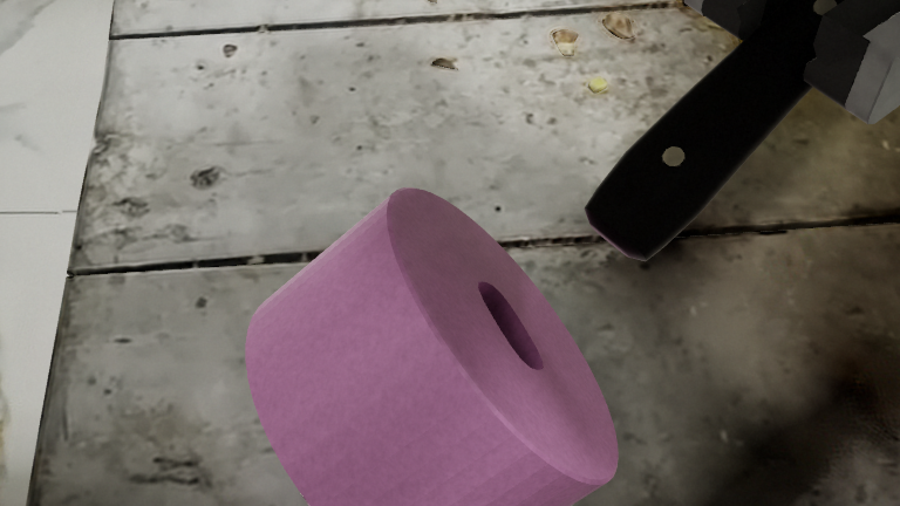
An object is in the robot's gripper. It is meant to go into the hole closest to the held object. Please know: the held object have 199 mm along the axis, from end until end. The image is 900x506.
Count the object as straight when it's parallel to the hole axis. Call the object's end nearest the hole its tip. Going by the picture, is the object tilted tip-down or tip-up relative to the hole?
tip-down
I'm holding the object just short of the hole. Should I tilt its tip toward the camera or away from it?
Away from the camera.
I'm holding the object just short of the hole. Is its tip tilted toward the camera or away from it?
Toward the camera.
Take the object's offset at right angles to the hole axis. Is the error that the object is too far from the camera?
Yes
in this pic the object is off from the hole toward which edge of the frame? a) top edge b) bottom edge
a
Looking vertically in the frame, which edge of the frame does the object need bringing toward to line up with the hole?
The bottom edge
